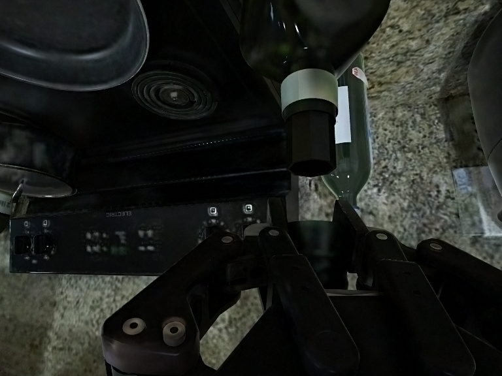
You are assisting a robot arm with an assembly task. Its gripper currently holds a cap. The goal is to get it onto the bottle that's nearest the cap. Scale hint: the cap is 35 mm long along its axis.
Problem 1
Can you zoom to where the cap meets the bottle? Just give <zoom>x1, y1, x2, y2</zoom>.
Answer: <zoom>250, 110, 410, 270</zoom>
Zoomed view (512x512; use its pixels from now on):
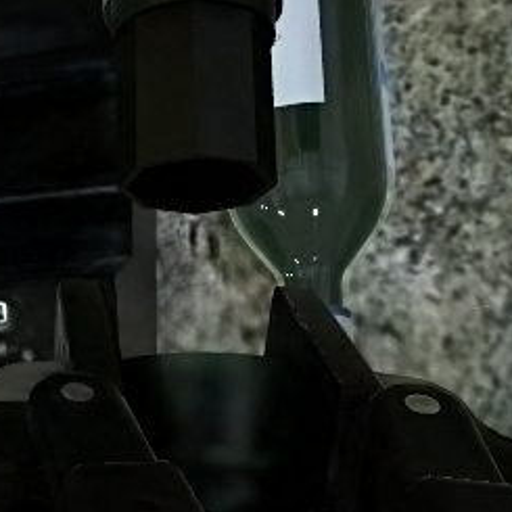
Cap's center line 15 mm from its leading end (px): [202, 473]
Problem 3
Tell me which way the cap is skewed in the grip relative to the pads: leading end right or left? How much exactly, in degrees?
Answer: 0°
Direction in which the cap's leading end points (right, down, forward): [0.03, -0.95, 0.32]
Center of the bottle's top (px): [195, 186]
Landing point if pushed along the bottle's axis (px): [195, 190]
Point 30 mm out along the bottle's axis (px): [199, 369]
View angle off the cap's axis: 79°
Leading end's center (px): [199, 373]
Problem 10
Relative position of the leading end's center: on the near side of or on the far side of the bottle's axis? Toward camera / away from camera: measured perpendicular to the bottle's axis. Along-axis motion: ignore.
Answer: Far side
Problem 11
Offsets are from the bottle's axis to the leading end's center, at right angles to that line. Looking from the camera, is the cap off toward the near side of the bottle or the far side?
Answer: Far side
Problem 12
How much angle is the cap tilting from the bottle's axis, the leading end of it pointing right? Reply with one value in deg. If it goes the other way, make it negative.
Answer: 0
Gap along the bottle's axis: 30.3 mm
